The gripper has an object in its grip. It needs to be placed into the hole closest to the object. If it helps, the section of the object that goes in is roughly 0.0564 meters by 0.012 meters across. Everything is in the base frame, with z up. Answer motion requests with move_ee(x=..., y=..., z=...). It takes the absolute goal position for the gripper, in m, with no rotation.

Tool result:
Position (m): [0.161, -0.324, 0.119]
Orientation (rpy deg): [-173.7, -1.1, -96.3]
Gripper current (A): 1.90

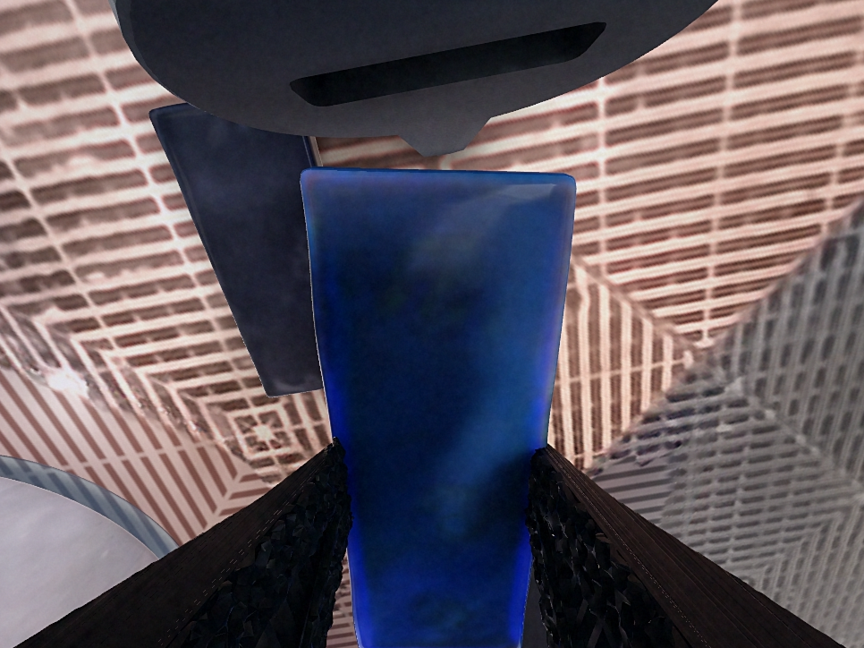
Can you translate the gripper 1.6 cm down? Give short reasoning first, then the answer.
Now at [0.161, -0.324, 0.119]
Move by [0.000, 0.000, -0.016]
x: 0.161 + 0.000 = 0.161
y: -0.324 + 0.000 = -0.324
z: 0.119 - 0.016 = 0.103
Final answer: move_ee(x=0.161, y=-0.324, z=0.103)
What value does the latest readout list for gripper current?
1.90 A
